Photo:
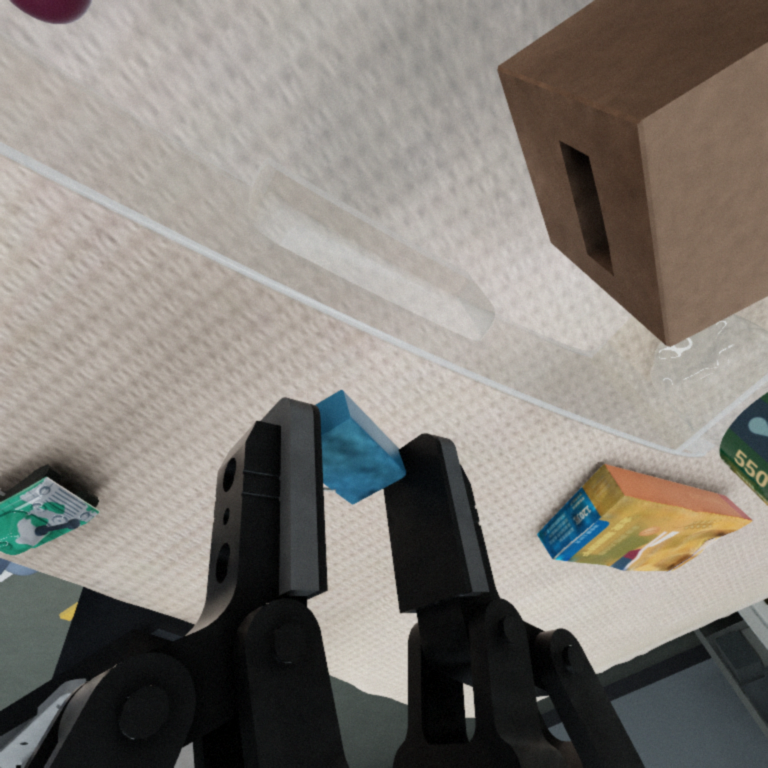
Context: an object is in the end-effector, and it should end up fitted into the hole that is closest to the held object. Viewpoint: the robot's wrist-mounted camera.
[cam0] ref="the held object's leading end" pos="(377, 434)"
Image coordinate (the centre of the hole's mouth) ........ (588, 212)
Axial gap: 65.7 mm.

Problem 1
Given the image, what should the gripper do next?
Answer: Turn the object 4 degrees anticlockwise, as seen from its tail end. Shift the object 20.1 mm toward the top of the picture and 5.1 mm further from the camera. Then push it straight in.
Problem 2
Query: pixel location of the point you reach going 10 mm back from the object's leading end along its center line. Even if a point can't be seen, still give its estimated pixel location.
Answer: (342, 454)
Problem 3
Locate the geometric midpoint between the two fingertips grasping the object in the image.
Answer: (356, 459)
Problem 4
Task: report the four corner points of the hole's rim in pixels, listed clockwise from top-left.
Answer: (558, 139), (590, 156), (615, 277), (587, 254)
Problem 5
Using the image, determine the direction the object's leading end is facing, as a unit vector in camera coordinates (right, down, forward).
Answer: [0.85, -0.49, -0.17]
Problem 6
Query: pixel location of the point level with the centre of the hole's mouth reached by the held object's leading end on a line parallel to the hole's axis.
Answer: (642, 288)
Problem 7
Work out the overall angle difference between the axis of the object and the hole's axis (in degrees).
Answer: 1 degree
